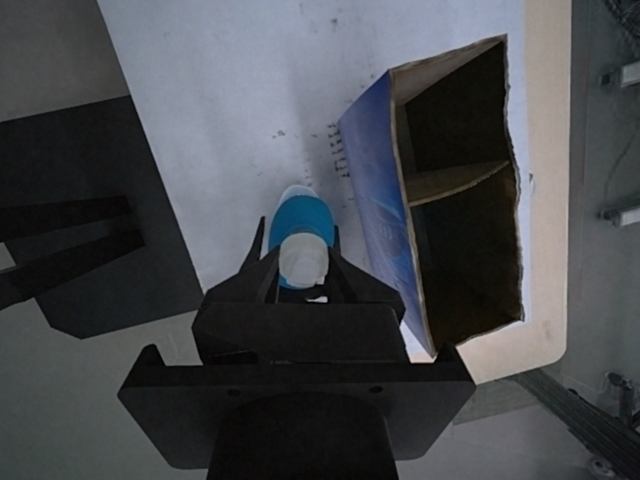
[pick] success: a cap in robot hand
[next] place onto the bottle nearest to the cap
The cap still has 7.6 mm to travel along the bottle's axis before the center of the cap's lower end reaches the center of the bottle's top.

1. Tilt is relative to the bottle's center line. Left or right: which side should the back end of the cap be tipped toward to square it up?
Right
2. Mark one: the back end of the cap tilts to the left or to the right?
left
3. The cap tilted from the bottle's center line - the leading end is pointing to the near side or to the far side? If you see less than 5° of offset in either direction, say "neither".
near side
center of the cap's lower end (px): [304, 251]
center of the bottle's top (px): [303, 249]
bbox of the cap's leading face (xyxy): [280, 233, 327, 268]
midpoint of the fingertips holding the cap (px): [303, 253]
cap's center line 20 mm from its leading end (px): [303, 273]
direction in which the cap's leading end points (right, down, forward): [-0.04, -0.64, 0.77]
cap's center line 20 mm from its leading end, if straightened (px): [305, 260]
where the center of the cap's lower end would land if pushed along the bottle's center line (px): [303, 248]
